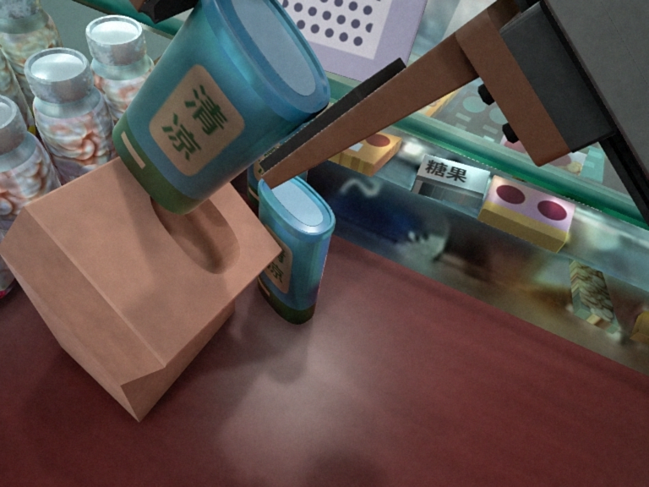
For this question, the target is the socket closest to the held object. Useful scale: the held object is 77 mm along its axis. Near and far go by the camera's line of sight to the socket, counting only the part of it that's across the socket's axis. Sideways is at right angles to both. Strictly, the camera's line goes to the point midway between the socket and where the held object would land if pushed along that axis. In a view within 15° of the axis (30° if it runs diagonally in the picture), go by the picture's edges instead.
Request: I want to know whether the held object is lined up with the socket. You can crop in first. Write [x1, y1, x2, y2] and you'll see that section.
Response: [0, 40, 370, 410]
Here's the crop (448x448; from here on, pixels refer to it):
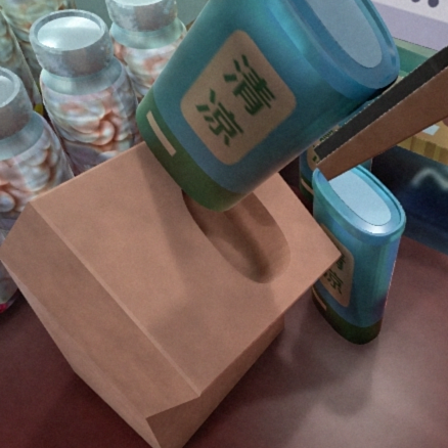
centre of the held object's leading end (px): (192, 152)
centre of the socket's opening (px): (238, 223)
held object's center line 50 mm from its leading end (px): (270, 68)
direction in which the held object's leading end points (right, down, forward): [-0.61, 0.28, 0.74]
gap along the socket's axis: 8 mm
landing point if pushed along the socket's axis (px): (182, 163)
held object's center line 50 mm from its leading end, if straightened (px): (280, 59)
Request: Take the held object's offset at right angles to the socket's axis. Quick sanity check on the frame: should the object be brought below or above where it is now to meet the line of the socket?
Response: Below
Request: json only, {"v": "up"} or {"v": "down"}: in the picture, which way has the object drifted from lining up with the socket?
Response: {"v": "up"}
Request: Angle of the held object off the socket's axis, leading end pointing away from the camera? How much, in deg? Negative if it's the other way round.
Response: 5
